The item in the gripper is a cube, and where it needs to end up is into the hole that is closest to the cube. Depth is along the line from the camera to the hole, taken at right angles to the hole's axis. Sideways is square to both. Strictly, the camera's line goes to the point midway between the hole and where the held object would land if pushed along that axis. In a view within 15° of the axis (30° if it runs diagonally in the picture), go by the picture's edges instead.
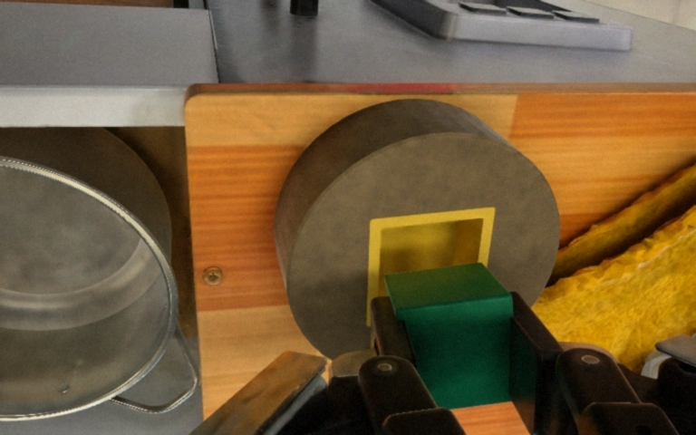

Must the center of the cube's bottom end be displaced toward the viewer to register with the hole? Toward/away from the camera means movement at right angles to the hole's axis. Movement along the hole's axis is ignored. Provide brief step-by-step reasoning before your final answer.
Leading end at (437, 314), hole at (429, 268)
Gap along the axis ≈ 9.8 mm
Pushed straight in, it lands at (426, 295)
Its miss has a component of 21.6 px away from the viewer
Scale that way ≈ 2.51 px/mm
Offset = 21.6 / 2.51 = 8.6 mm
Final answer: Yes
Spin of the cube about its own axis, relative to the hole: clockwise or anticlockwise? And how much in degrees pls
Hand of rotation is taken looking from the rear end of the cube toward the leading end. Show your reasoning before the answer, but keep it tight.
Across its leading end, its midline runs from (388, 320) to (485, 308)
Matched to the hole, that would run from (388, 316) to (485, 312)
So it's rolled about 5° anticlockwise
Final answer: Anticlockwise, 5°
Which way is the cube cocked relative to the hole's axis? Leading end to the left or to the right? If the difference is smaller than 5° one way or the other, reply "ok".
ok
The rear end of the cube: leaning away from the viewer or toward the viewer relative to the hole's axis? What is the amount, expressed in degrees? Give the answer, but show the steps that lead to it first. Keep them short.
If it were straight, the cube would be seen about 43° from end-on
It's seen about 24° from end-on
Its rear end leans 43 - 24 = 19° toward the viewer, so its leading end points away from the viewer
Final answer: Toward, 19°
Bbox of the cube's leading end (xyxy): [383, 261, 489, 365]
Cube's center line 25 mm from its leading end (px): (455, 349)
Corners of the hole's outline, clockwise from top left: (380, 228), (483, 217), (472, 304), (377, 317)
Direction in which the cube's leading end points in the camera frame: [-0.04, -0.21, 0.98]
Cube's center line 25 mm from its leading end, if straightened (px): (470, 371)
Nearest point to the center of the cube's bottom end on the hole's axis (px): (440, 286)
